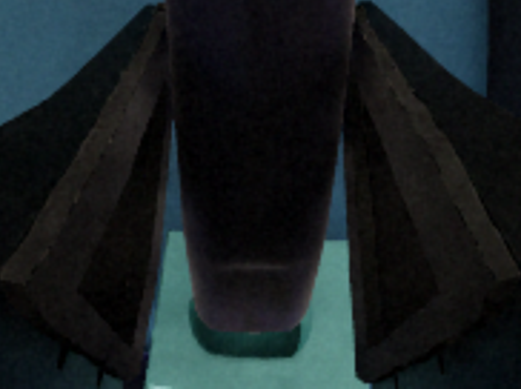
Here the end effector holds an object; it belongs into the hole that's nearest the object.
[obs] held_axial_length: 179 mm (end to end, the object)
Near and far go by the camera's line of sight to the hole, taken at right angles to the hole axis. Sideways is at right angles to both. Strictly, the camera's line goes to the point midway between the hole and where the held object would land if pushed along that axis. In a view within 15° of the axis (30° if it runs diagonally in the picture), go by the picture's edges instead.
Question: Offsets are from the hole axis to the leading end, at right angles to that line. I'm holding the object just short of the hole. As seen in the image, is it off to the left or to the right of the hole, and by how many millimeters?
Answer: To the left, 2.7 mm
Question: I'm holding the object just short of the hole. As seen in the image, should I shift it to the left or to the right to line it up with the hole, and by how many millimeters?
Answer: To the right, 2.7 mm
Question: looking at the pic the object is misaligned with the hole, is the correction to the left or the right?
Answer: to the right
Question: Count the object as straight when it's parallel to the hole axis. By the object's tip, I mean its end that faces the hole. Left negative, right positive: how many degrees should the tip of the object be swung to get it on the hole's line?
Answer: -10°
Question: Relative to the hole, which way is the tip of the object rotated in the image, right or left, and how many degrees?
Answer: Right, 10 degrees
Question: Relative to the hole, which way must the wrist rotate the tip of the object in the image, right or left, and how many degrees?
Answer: Left, 10 degrees
